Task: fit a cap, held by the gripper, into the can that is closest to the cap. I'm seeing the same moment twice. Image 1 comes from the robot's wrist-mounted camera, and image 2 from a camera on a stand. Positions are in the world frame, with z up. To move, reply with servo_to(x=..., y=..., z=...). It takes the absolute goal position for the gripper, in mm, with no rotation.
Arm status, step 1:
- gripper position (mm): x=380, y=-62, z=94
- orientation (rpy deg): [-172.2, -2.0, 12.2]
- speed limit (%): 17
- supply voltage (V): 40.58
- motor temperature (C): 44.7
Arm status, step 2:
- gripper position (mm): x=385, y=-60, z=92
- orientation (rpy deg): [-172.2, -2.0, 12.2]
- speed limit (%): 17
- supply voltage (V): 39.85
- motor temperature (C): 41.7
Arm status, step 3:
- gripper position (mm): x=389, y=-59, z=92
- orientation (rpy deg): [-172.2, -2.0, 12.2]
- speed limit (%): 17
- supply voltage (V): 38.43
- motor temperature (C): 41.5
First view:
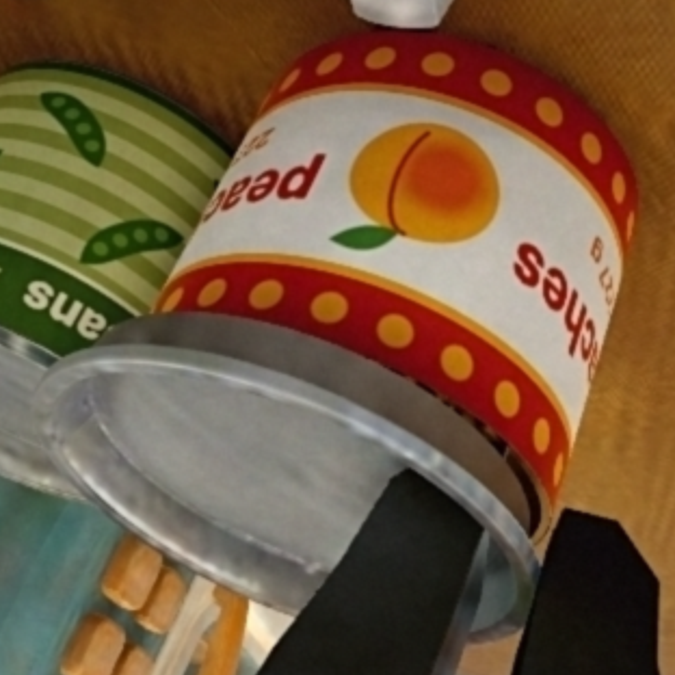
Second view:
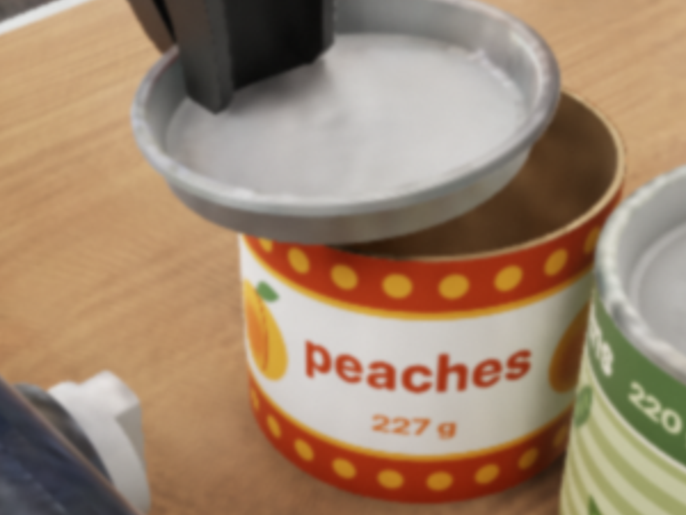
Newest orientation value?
[-172.2, -2.0, 12.2]

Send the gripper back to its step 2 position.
servo_to(x=385, y=-60, z=92)

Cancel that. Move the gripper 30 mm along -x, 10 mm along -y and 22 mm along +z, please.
servo_to(x=359, y=-69, z=114)

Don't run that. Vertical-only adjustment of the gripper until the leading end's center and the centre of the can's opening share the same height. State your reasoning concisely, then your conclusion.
Now at x=389, y=-59, z=92
Move by x=0, y=0, z=-9
x: 389 + 0 = 389
y: -59 + 0 = -59
z: 92 - 9 = 83
So: servo_to(x=389, y=-59, z=83)
